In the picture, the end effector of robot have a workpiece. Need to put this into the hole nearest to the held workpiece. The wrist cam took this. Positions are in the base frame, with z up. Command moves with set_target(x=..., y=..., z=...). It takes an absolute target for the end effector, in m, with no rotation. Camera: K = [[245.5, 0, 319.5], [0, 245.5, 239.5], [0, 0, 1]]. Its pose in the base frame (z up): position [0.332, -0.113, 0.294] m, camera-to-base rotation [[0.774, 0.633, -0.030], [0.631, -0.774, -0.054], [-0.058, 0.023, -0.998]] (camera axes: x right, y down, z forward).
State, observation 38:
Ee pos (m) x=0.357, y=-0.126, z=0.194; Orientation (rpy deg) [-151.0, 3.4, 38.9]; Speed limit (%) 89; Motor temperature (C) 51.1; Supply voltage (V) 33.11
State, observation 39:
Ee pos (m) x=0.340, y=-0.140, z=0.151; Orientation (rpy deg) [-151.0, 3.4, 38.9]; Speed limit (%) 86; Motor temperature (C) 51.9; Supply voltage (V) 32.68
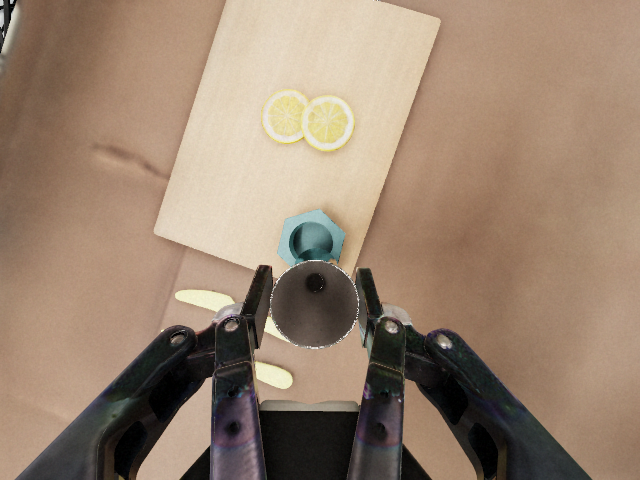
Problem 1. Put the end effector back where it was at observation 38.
set_target(x=0.357, y=-0.126, z=0.194)
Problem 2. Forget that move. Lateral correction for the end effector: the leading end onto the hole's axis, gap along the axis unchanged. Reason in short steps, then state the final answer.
Now at x=0.340, y=-0.140, z=0.151
Move by x=-0.021, y=0.017, z=0.000
x: 0.340 - 0.021 = 0.319
y: -0.140 + 0.017 = -0.123
z: 0.151 + 0.000 = 0.151
Final answer: set_target(x=0.319, y=-0.123, z=0.151)
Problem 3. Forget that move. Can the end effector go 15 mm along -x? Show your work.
Now at x=0.340, y=-0.140, z=0.151
Move by x=-0.015, y=0.000, z=0.000
x: 0.340 - 0.015 = 0.325
y: -0.140 + 0.000 = -0.140
z: 0.151 + 0.000 = 0.151
Final answer: set_target(x=0.325, y=-0.140, z=0.151)
